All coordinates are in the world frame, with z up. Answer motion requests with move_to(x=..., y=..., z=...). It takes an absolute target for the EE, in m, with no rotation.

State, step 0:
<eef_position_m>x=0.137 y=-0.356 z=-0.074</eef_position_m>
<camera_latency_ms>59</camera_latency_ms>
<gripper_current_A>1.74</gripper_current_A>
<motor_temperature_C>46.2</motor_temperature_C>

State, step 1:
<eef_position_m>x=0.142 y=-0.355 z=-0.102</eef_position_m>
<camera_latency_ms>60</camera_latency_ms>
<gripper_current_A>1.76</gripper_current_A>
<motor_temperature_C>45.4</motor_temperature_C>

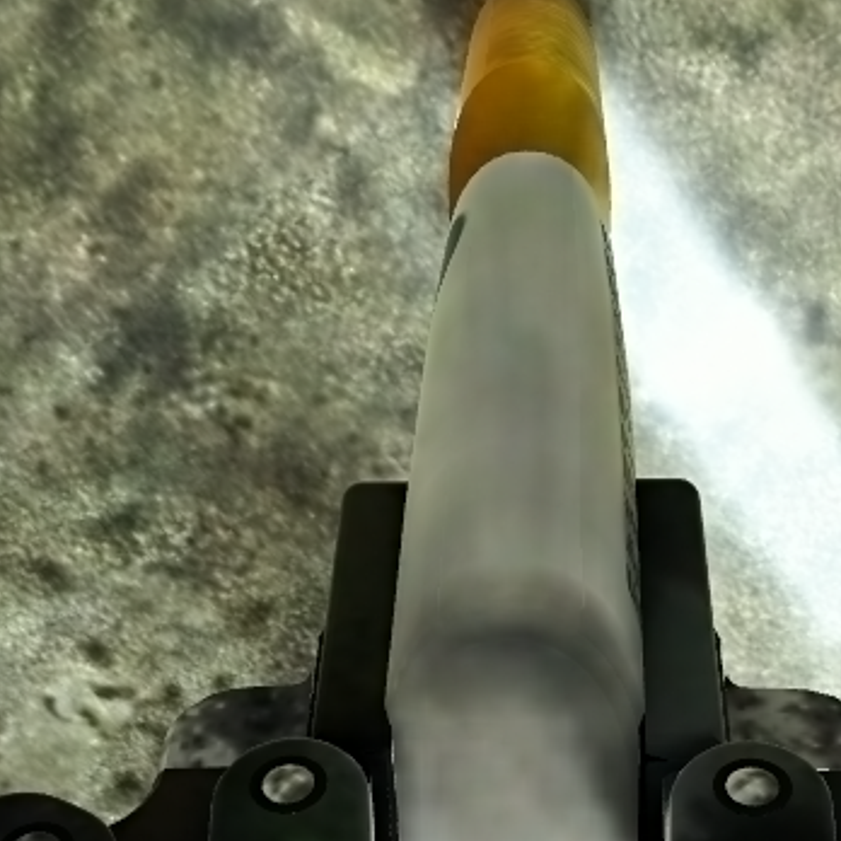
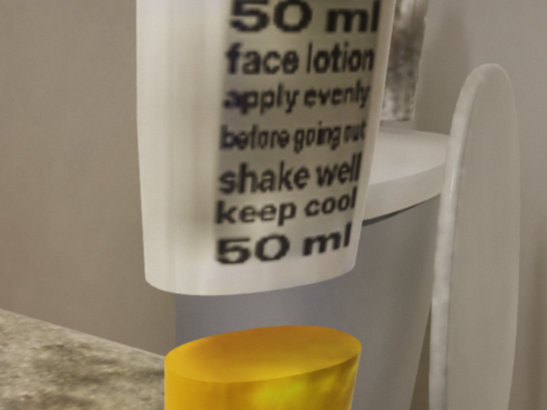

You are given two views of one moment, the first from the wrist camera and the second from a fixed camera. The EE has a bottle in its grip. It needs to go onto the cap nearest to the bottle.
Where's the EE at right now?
x=0.142 y=-0.355 z=-0.102
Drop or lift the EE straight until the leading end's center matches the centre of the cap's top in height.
move_to(x=0.142, y=-0.355, z=-0.118)
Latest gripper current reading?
1.76 A
